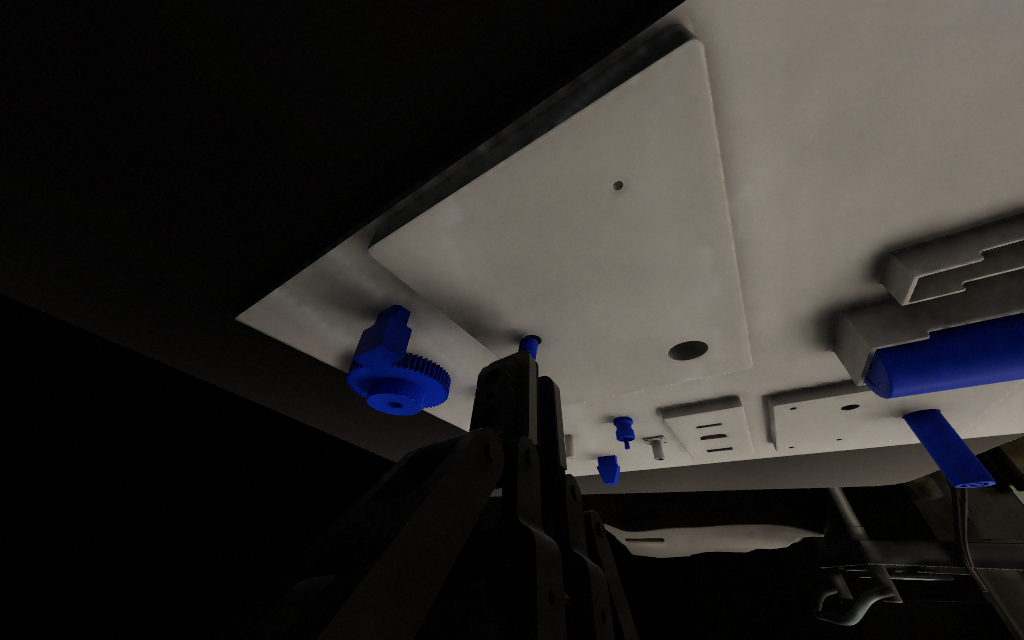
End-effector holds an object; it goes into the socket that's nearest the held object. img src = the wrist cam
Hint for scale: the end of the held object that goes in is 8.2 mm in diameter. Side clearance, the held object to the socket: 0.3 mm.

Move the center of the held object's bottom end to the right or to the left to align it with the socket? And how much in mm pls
right, 1.1 mm
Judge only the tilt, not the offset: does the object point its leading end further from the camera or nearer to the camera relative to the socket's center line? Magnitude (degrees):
further, 5 degrees
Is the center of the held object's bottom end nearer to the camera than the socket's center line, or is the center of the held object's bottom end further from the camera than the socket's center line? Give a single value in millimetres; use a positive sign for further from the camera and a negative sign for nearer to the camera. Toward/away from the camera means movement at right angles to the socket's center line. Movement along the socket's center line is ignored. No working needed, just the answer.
-1.2
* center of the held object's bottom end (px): (529,342)
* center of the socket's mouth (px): (531,340)
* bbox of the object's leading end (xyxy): [520, 337, 538, 348]
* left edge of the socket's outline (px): (521,340)
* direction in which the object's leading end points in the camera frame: [0.18, -0.73, 0.66]
